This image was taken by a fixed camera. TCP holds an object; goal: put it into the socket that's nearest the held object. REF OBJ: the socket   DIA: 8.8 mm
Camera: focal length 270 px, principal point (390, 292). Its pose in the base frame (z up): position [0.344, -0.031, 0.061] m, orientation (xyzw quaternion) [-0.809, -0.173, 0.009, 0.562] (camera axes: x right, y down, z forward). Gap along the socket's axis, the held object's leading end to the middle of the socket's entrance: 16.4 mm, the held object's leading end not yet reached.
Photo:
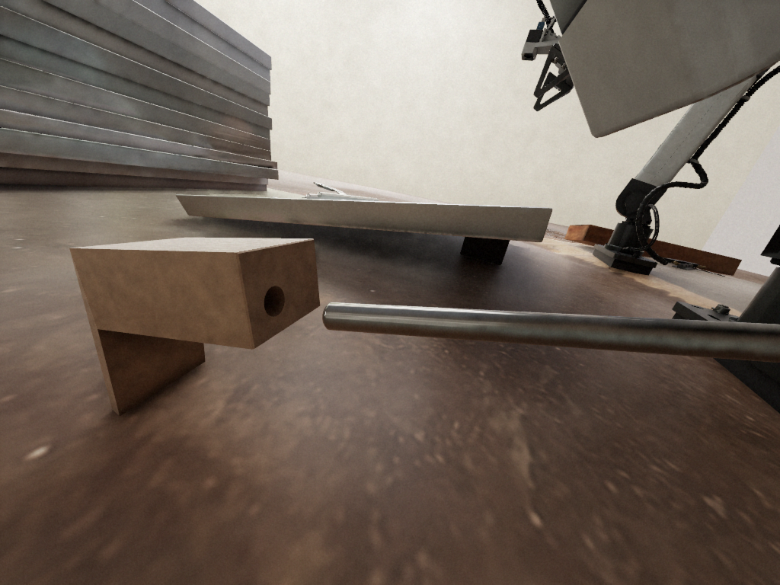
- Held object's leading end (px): (326, 315)
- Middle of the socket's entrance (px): (274, 301)
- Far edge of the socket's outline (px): (284, 302)
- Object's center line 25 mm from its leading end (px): (420, 321)
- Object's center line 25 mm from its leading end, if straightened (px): (419, 323)
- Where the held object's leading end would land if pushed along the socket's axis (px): (274, 311)

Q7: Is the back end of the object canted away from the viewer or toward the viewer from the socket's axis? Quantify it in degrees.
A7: Away, 2.1 degrees

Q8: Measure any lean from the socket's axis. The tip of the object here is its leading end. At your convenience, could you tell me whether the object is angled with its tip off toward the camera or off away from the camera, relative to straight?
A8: Toward

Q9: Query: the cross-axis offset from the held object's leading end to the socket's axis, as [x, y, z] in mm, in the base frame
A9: [-0.6, 1.0, 2.5]

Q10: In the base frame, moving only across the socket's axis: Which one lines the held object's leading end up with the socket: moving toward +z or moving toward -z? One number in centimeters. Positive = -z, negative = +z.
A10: -0.25

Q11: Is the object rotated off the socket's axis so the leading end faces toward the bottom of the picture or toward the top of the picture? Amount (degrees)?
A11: Down, 1.4 degrees

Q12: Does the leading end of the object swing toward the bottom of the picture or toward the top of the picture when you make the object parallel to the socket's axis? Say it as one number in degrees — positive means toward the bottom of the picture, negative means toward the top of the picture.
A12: -1.4

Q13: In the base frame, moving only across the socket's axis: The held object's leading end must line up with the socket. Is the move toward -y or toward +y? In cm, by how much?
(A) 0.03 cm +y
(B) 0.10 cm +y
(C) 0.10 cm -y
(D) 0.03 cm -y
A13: B

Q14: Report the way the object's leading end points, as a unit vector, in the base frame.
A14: [-0.97, -0.08, -0.22]
